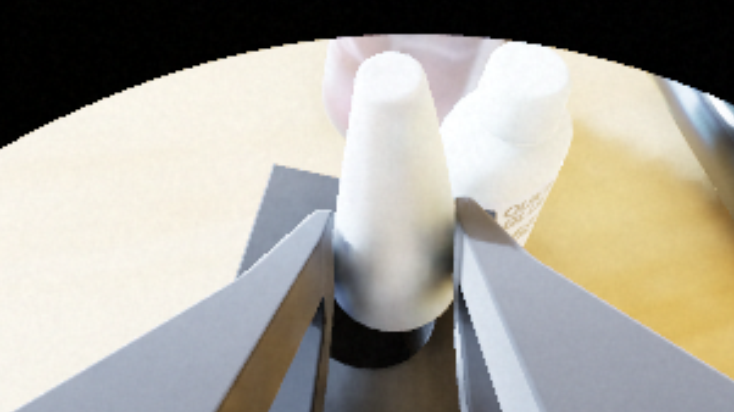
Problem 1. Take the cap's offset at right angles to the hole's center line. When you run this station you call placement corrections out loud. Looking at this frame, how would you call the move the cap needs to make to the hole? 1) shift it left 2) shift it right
1
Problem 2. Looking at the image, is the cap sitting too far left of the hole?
No
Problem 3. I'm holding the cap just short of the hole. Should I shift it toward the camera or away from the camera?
I should shift it toward the camera.
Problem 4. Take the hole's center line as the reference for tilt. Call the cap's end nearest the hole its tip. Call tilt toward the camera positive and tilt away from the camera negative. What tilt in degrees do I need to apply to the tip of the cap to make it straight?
+8.4°
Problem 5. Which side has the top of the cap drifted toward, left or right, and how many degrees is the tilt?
Left, 8.2°
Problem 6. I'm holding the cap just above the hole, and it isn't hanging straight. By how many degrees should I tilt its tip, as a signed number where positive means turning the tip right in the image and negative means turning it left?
-8.2°
